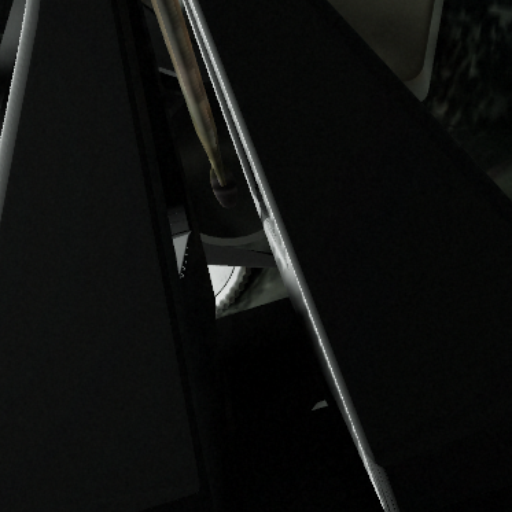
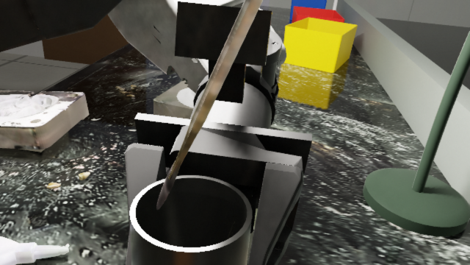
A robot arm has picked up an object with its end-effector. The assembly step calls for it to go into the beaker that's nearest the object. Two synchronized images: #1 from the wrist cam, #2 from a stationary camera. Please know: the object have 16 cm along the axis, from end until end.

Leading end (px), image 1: [231, 208]
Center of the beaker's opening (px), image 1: [228, 159]
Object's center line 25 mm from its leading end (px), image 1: [218, 167]
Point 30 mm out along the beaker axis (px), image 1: [191, 141]
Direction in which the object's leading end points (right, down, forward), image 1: [0.13, 0.53, 0.84]
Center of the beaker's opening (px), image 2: [192, 208]
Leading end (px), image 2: [156, 209]
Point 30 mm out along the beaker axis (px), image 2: [195, 138]
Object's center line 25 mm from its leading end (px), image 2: [179, 159]
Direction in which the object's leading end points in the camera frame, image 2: [-0.41, 0.77, 0.49]
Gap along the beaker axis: 0.0005 m
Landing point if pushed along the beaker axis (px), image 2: [156, 210]
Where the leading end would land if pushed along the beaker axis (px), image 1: [231, 208]

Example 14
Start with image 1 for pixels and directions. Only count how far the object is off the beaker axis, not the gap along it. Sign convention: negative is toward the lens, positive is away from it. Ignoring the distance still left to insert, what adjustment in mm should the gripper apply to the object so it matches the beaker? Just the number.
5.7

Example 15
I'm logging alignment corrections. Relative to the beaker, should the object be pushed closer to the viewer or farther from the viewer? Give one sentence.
It should be pushed farther from the viewer.

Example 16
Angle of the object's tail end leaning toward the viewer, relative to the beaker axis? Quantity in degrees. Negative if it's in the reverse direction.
1.3

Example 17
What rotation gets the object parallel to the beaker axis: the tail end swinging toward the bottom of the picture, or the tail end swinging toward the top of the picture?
Down

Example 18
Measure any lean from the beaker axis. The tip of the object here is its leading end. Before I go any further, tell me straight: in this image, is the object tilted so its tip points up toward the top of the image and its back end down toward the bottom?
No

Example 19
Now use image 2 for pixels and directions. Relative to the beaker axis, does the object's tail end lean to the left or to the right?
Right

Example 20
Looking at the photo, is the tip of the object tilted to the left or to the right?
To the left.
